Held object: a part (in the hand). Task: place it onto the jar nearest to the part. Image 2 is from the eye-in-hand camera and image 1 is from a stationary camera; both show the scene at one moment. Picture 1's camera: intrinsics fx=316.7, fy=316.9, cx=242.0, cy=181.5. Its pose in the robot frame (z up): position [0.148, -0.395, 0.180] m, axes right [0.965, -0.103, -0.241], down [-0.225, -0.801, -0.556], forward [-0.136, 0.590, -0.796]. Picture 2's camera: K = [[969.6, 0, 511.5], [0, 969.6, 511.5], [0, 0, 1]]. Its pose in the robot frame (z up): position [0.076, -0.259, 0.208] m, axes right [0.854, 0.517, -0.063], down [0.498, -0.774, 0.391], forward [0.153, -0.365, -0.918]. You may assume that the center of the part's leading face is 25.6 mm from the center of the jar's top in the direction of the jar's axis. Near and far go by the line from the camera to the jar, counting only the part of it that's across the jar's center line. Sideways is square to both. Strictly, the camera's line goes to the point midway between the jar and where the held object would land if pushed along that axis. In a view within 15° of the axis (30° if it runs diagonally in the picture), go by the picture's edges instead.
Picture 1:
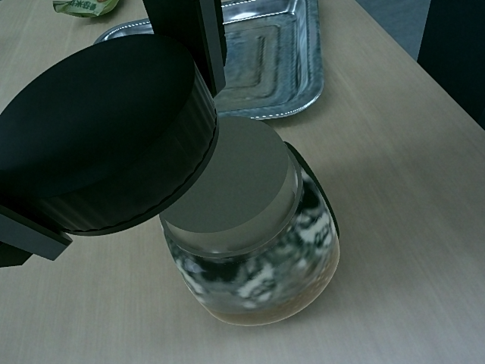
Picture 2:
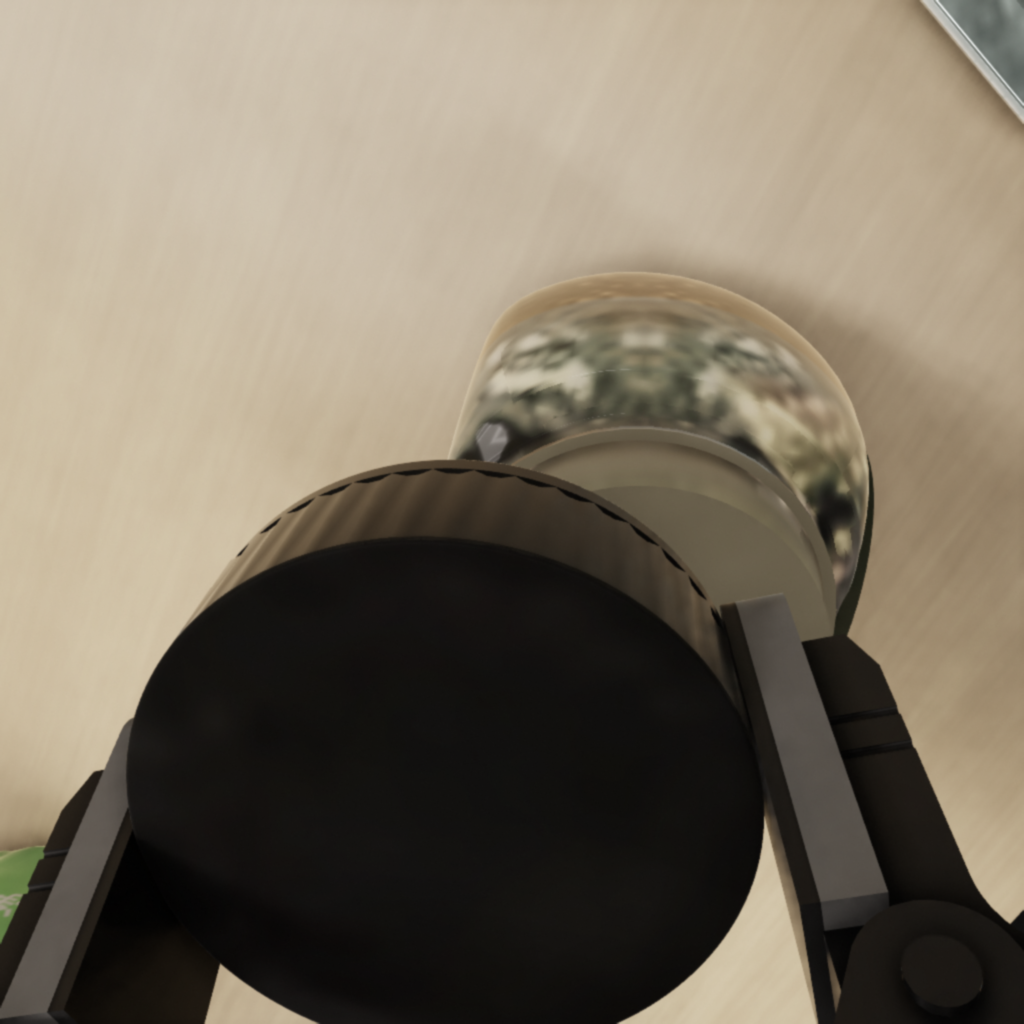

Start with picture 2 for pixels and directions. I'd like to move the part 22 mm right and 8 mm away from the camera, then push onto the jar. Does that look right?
Yes. It's already straight, so go ahead.
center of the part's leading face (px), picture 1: x=126, y=146
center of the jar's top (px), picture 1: x=216, y=167
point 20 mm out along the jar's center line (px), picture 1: x=198, y=132
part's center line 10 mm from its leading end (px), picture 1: x=108, y=124
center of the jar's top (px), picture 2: x=634, y=665
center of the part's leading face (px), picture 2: x=463, y=715
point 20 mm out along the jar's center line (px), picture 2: x=643, y=751
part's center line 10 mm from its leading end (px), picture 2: x=453, y=769
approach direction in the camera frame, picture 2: [0.06, -0.39, 0.92]
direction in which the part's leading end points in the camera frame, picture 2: [0.06, -0.39, 0.92]
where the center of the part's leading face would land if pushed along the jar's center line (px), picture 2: x=483, y=608
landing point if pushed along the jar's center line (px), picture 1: x=161, y=189
